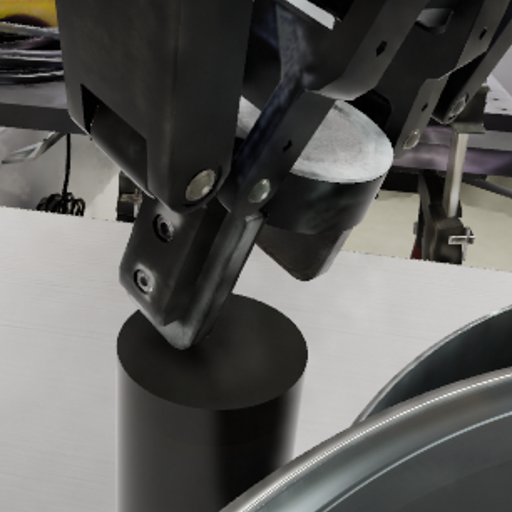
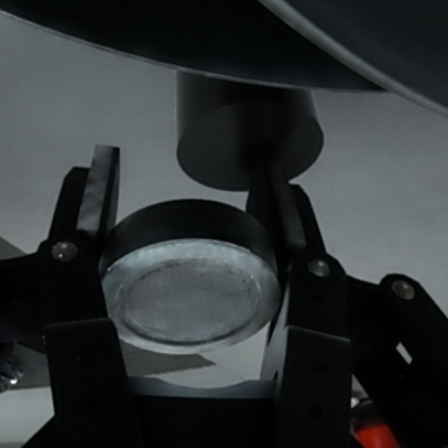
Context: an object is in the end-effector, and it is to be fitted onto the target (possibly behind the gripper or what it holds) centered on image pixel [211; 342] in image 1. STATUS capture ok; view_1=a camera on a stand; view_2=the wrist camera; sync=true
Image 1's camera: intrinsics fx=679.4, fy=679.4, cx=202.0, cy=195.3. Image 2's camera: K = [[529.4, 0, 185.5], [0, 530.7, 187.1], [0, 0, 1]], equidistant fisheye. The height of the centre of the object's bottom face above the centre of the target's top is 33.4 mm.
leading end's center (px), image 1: x=277, y=172
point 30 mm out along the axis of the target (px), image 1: x=219, y=214
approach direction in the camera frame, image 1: [-0.05, 0.91, 0.41]
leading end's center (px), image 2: x=186, y=262
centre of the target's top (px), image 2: x=251, y=151
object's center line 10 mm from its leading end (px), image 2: x=188, y=296
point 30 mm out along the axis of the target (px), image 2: x=263, y=249
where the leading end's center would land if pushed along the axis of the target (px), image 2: x=181, y=150
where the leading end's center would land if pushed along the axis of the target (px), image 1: x=263, y=306

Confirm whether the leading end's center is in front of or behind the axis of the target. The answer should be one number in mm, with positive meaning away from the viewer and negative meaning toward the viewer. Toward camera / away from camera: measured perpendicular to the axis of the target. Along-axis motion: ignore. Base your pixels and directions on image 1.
15.6

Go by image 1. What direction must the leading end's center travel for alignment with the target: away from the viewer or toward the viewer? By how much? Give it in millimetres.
toward, 15.6 mm

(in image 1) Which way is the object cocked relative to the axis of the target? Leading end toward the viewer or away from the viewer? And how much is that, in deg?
away, 8°

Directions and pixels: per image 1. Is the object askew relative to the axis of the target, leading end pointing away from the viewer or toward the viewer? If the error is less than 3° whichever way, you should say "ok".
away

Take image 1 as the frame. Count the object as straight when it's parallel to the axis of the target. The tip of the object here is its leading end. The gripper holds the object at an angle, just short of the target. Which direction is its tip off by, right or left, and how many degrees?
Left, 13 degrees

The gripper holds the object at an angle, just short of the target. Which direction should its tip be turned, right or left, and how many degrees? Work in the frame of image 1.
Right, 13 degrees

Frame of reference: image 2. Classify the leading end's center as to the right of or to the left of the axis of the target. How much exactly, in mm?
left, 18.7 mm

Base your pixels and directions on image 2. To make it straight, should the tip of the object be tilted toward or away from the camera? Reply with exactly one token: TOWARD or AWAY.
TOWARD

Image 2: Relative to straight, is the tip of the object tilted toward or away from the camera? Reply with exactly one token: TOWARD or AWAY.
AWAY
